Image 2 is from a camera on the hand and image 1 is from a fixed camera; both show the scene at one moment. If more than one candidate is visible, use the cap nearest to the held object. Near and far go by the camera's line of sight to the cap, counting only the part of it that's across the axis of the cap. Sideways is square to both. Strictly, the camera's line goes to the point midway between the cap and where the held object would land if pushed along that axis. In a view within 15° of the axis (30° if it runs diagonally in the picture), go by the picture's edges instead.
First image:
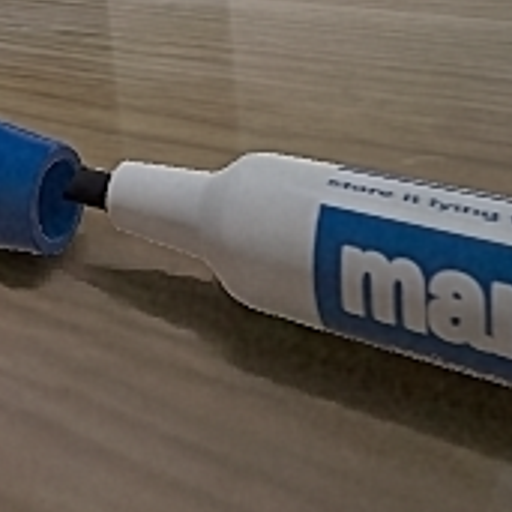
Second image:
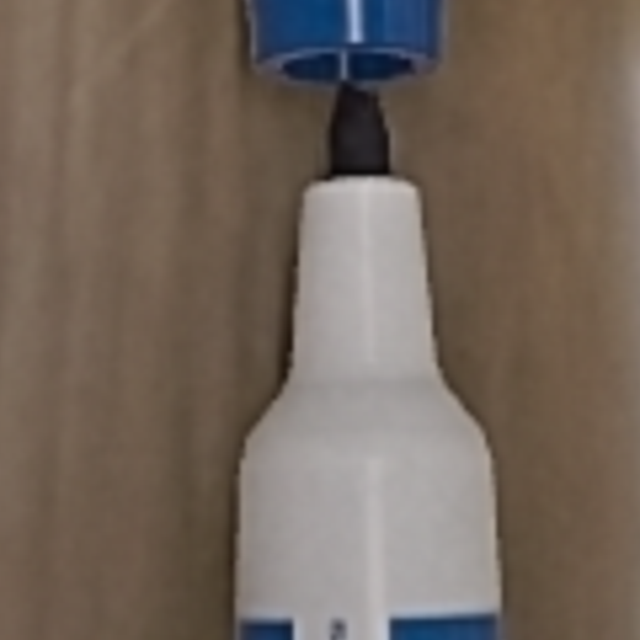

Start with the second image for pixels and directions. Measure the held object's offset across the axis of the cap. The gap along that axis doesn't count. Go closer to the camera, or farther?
Farther.
